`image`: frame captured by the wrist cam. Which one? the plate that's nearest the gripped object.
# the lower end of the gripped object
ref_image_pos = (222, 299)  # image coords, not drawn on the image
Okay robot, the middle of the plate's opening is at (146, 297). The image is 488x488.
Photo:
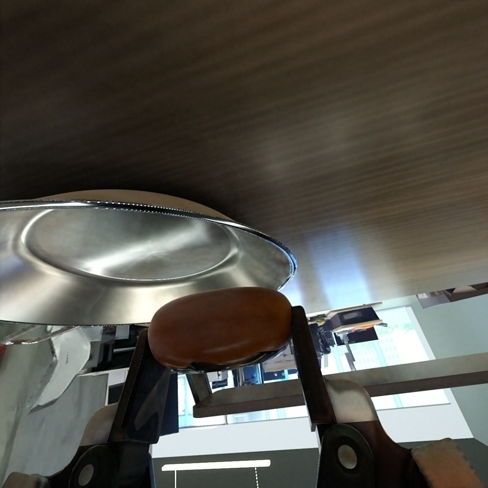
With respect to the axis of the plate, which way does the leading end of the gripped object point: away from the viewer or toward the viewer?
toward
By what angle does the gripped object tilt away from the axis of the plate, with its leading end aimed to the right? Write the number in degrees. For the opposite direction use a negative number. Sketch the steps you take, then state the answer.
Leading end at (222, 299)
20 mm back along its center line: (227, 345)
If it were straight, that would be at (226, 345)
The difference has a component of 0.8 px to the right
At about 2.27 px/mm, that's 0.8 / 2.27 = 0.4 mm
Its tail end leans asin(0.4 / 20) = 1° that way, so its leading end points to the left
Answer: -1
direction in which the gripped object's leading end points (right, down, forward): [-0.14, -0.91, 0.39]
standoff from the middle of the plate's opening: 4.3 mm
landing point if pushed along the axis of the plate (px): (221, 290)
